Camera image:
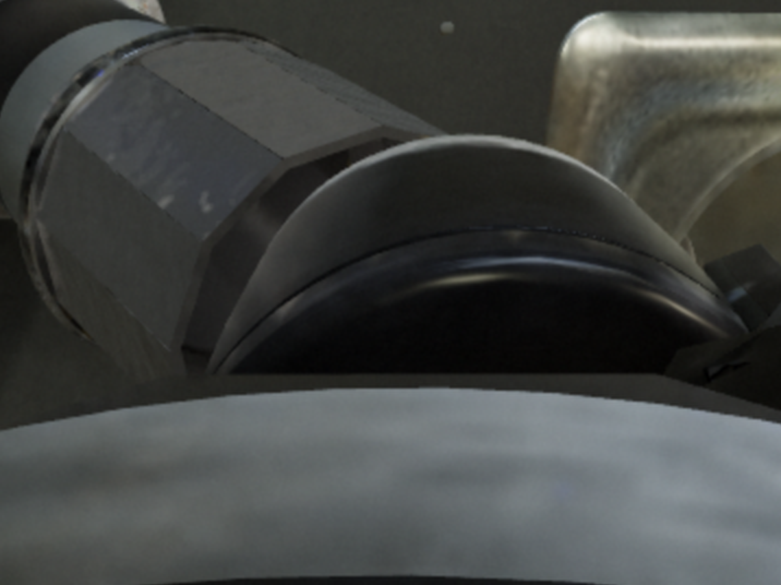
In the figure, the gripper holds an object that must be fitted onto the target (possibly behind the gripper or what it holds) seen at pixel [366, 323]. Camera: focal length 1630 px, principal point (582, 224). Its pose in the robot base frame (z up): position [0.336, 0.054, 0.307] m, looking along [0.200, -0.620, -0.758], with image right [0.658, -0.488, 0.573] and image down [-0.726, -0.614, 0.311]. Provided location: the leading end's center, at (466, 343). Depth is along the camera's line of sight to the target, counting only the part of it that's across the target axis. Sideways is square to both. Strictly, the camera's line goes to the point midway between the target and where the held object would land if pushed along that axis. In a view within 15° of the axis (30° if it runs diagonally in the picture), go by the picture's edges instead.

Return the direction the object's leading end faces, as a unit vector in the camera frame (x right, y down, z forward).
[-0.12, -0.33, 0.93]
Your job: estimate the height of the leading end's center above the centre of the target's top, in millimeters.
16
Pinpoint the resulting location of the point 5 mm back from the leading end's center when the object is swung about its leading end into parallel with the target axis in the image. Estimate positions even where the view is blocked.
(490, 359)
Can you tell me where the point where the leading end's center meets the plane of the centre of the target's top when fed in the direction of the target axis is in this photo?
(397, 294)
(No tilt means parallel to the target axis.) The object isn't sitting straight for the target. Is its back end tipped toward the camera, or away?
Toward
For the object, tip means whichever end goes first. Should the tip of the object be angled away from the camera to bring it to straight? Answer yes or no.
no
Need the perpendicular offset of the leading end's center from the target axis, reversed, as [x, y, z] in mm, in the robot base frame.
[-5.1, 0.6, 0.0]
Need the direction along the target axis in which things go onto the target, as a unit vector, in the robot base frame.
[0.00, 0.00, -1.00]
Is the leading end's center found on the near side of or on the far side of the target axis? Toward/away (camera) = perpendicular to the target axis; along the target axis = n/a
far side
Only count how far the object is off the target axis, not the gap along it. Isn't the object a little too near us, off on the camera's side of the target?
No
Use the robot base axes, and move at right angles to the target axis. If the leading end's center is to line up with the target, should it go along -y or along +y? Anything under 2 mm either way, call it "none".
none
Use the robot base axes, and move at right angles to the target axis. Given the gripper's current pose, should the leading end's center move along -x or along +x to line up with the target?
-x
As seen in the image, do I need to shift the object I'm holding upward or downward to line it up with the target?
downward
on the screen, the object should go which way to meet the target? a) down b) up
a
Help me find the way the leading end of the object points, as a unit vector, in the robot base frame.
[0.35, -0.32, -0.88]
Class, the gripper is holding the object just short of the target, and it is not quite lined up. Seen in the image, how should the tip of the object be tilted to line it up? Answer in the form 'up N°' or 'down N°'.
down 18°
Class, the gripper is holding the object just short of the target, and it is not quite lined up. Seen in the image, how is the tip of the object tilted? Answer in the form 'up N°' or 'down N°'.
up 18°
